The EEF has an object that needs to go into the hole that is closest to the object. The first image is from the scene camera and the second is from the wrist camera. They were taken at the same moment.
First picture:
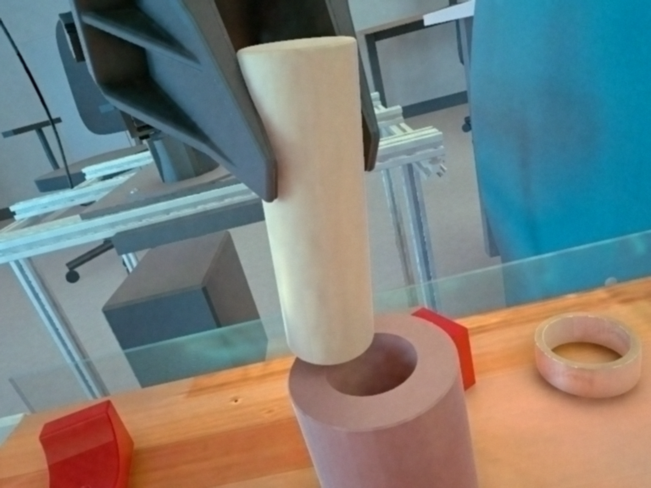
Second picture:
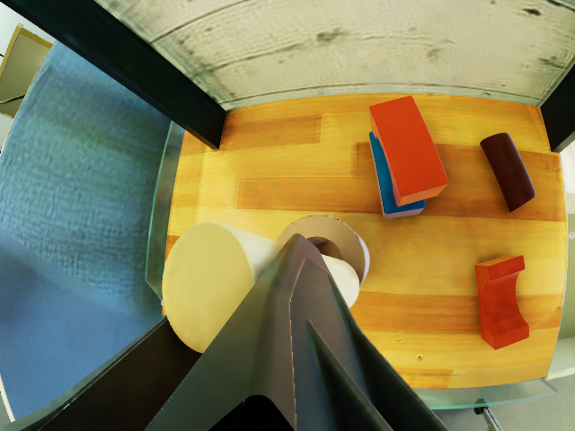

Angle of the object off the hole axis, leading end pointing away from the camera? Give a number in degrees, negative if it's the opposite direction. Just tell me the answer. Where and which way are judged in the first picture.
6
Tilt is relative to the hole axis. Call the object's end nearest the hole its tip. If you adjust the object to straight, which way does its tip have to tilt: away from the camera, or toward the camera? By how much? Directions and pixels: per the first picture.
Toward the camera, 6 degrees
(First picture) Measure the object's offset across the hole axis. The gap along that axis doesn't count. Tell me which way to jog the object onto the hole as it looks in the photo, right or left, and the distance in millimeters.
Right, 10 millimeters
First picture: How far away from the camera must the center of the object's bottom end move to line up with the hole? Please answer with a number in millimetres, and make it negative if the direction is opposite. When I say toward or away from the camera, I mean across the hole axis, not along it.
-12
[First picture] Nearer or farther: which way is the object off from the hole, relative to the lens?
Farther
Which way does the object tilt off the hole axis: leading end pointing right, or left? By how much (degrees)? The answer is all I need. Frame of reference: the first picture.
Left, 8 deg
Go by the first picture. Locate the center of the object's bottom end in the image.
(330, 335)
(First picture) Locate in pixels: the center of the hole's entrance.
(369, 361)
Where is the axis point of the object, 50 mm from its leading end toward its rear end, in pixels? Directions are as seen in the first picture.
(314, 195)
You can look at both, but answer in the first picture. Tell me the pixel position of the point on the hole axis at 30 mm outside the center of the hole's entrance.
(349, 279)
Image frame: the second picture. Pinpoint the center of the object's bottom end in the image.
(332, 286)
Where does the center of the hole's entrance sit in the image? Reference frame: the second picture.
(315, 263)
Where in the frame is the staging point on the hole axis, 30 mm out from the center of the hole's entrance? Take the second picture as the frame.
(299, 265)
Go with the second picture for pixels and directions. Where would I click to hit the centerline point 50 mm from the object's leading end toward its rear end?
(286, 288)
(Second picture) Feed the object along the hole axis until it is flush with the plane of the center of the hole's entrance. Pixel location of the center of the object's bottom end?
(334, 285)
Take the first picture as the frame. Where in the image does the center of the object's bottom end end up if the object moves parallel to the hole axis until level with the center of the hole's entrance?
(334, 348)
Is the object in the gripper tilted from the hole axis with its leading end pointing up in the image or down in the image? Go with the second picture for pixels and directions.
Down
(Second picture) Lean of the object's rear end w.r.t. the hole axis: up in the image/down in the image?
Up
